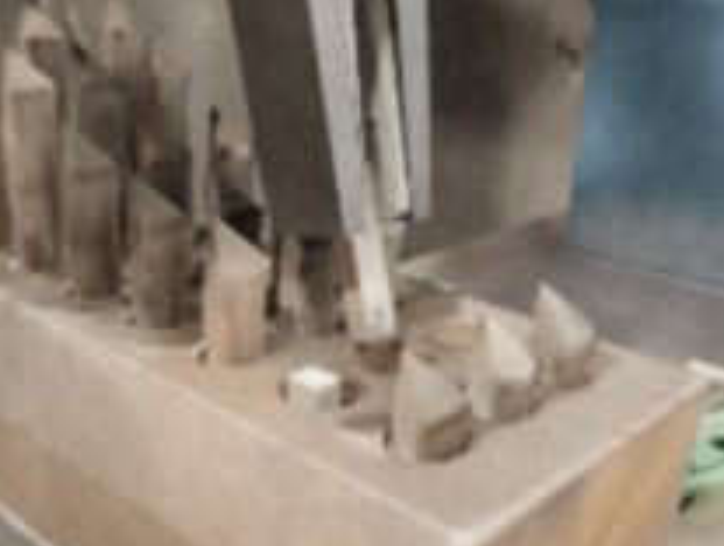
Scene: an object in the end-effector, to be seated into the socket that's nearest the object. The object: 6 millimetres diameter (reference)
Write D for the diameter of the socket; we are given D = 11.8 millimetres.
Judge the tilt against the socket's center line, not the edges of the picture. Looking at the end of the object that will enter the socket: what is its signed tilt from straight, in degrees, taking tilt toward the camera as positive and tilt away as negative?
12°
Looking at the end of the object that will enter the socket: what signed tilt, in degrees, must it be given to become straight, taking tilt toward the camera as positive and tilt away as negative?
-12°
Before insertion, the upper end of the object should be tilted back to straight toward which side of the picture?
Right
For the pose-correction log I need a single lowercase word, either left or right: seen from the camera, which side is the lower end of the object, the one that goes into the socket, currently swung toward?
right
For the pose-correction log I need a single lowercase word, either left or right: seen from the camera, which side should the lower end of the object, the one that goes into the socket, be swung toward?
left
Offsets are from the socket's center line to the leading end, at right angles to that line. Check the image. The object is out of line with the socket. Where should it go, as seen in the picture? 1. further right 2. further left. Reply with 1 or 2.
1
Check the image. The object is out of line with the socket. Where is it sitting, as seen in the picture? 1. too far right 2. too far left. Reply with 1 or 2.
2
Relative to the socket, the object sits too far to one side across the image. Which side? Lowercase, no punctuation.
left
